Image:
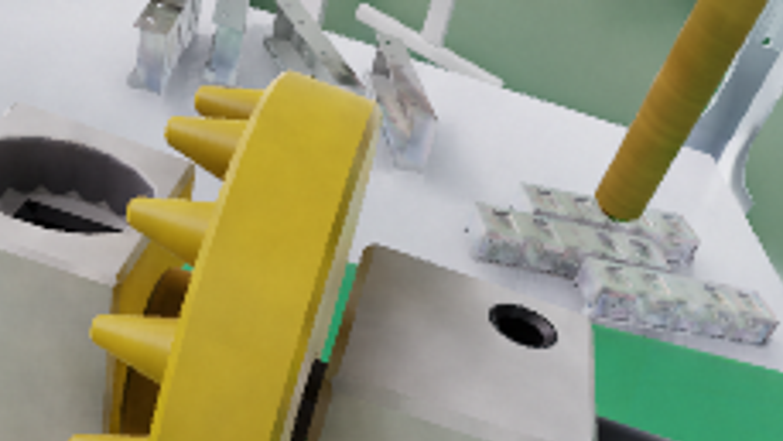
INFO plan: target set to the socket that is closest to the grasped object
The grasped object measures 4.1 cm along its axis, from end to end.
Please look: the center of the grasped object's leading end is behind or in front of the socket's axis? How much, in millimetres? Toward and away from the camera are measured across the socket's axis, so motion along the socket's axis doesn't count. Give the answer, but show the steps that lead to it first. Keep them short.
Leading end at [614, 210], socket at [523, 325]
Gap along the axis ≈ 14.8 mm
Pushed straight in, it lands at [552, 340]
Its miss has a component of 1.6 px toward the viewer
Scale that way ≈ 4.63 px/mm
Offset = 1.6 / 4.63 = 0.3 mm
Answer: 0.3 mm in front
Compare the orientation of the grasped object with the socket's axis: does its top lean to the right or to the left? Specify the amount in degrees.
4 degrees right
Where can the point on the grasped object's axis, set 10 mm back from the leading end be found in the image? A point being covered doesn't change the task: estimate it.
[669, 112]
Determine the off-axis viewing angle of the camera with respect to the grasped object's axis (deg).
63
